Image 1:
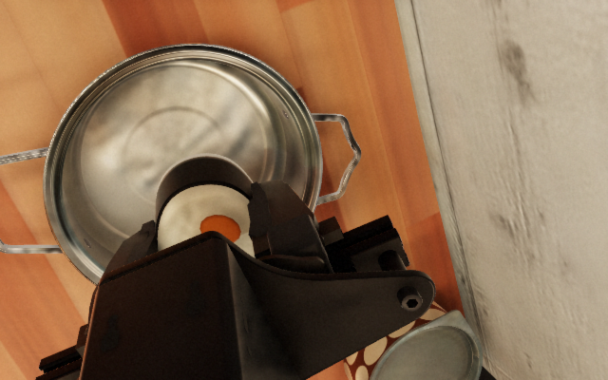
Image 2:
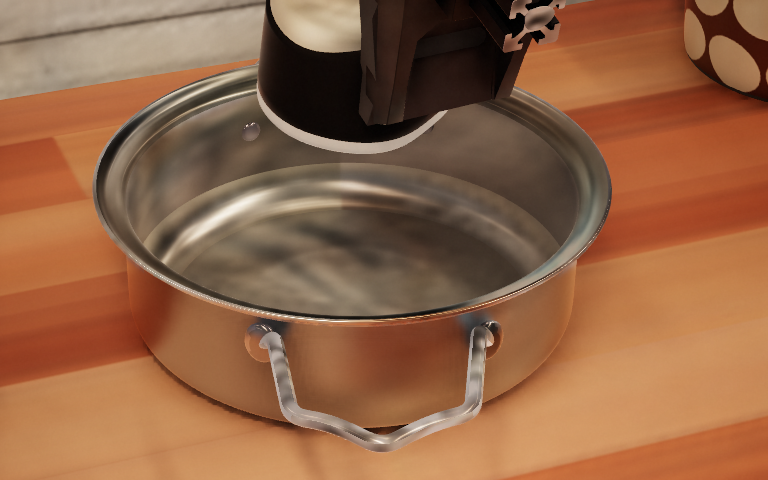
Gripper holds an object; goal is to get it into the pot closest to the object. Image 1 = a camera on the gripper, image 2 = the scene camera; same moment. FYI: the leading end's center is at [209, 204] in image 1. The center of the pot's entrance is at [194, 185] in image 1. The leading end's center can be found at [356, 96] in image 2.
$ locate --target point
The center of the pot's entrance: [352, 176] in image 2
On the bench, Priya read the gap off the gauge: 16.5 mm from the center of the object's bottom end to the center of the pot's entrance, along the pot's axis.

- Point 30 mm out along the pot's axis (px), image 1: [215, 218]
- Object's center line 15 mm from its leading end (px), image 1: [212, 227]
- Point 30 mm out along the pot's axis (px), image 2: [354, 35]
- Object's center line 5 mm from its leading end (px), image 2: [359, 75]
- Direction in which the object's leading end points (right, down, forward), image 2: [-0.13, 0.73, 0.67]
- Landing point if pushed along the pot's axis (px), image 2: [355, 172]
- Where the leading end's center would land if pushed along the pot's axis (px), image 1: [198, 186]

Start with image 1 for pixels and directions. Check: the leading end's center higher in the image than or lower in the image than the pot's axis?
Lower

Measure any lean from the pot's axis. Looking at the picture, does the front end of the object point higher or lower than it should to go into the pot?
higher

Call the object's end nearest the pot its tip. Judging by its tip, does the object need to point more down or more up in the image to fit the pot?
down
